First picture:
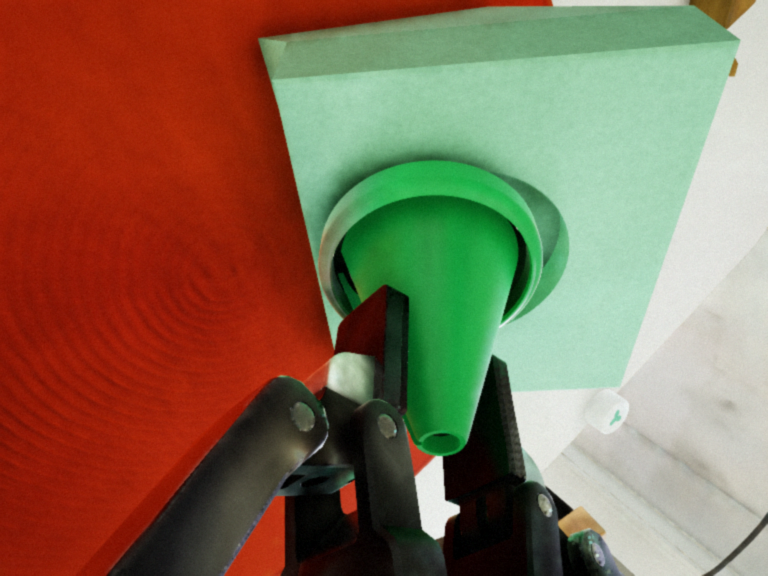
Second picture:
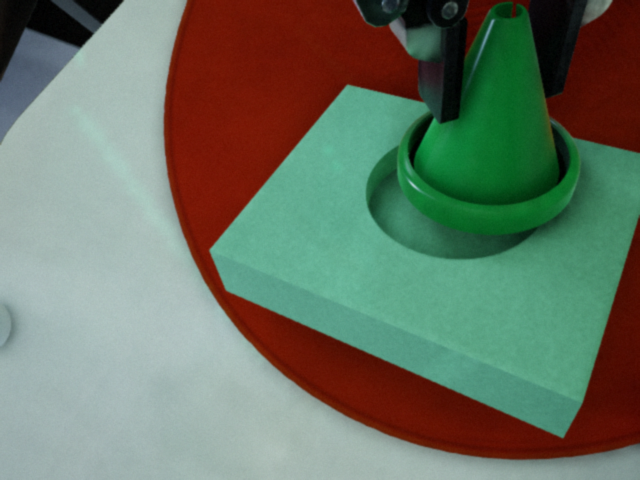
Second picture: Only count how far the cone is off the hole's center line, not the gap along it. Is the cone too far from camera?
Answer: Yes

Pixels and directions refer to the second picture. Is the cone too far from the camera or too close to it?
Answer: Too far from the camera, by 8.0 mm.

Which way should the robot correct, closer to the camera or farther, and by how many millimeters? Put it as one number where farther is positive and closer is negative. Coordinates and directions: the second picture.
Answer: -8.0 mm

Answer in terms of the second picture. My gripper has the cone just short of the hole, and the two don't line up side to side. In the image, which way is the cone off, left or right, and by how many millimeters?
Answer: Right, 10.8 mm

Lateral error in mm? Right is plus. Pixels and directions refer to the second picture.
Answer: 10.8 mm

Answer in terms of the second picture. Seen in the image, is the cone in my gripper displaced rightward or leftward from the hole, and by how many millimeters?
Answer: Rightward, 10.8 mm
